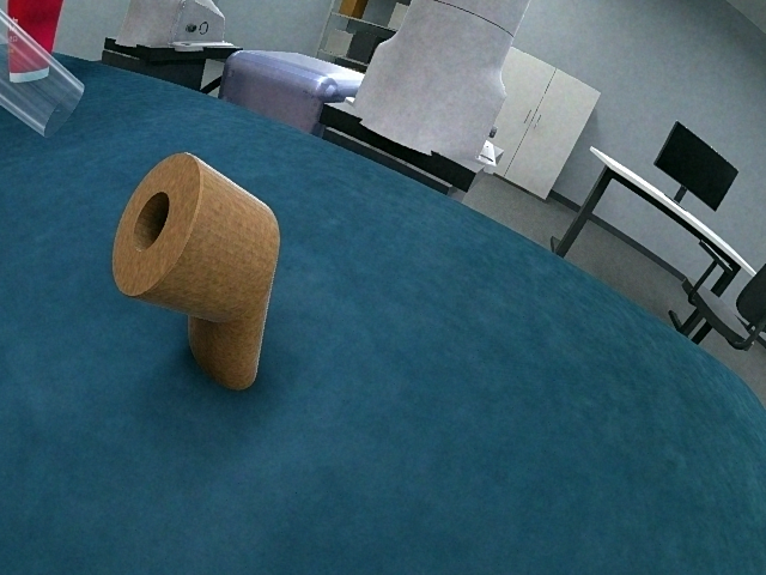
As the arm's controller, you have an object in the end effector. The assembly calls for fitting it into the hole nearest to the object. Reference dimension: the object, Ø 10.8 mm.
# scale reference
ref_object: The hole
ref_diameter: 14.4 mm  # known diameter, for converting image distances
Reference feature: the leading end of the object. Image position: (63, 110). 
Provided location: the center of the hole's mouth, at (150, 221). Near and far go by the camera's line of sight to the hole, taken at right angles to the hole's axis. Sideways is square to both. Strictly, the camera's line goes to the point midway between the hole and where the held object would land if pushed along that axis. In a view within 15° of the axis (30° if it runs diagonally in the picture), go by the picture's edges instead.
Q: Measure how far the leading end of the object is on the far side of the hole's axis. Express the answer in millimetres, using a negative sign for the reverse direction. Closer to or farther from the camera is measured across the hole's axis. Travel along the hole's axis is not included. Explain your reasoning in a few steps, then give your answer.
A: Leading end at (63, 110), hole at (150, 221)
Gap along the axis ≈ 31.8 mm
Pushed straight in, it lands at (188, 186)
Its miss has a component of 17.9 px to the near side
Scale that way ≈ 2.05 px/mm
Offset = 17.9 / 2.05 = 8.7 mm
Final answer: -8.7
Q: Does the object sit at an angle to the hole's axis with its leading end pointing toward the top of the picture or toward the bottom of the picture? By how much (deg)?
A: 5° down
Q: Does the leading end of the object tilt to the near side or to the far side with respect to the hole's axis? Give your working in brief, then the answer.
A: If it were straight, the object would be seen about 82° from end-on
It's seen about 73° from end-on
Its rear end leans 82 - 73 = 9° to the near side, so its leading end points to the far side
Final answer: far side
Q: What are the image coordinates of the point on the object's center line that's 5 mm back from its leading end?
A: (43, 94)
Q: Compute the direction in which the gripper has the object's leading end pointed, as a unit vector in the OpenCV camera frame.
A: [0.21, 0.27, 0.94]
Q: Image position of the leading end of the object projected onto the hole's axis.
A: (30, 160)
